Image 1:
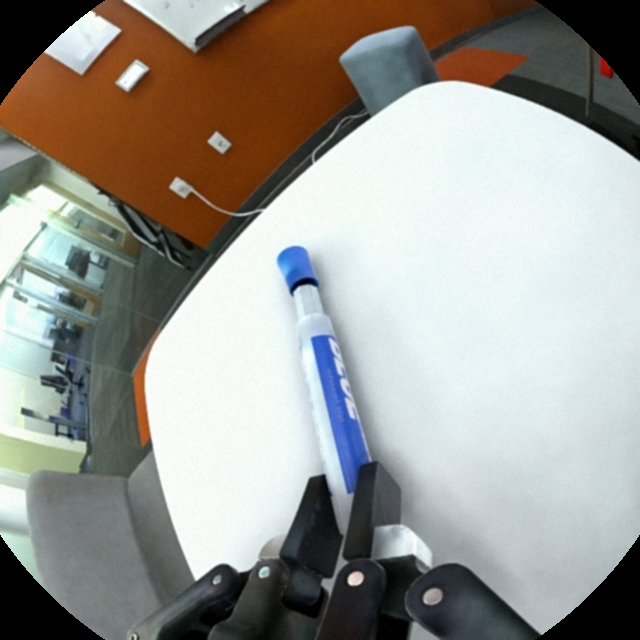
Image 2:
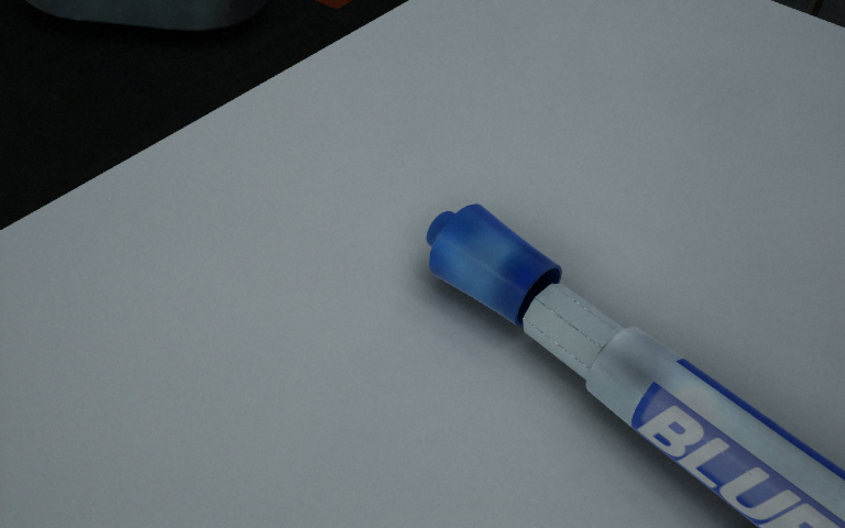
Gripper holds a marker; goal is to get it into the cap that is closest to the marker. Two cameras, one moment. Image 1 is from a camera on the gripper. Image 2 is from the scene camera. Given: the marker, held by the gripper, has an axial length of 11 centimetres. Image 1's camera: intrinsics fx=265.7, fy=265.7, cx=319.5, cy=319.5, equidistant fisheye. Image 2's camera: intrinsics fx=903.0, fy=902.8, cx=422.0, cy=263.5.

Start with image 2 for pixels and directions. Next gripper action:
Tilt the marker's tail end 6 degrees to the far side, pivoting on its leading end. Shift the marker 1.5 mm toward the top of the picture. Then slide it straight in.
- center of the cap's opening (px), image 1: (304, 288)
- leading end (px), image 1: (305, 292)
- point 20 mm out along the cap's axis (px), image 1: (316, 318)
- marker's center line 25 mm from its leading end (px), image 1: (315, 334)
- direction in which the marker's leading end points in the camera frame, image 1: [-0.21, -0.81, 0.54]
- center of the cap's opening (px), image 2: (538, 296)
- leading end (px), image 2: (543, 307)
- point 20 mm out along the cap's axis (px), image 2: (615, 349)
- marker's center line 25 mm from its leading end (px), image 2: (636, 377)
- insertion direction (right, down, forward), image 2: [-0.73, -0.52, 0.45]
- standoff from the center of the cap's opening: 2.1 mm
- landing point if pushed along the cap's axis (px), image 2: (535, 302)
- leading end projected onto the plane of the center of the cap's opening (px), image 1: (304, 289)

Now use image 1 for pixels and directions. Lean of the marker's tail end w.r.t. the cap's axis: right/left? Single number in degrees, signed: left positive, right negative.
+6
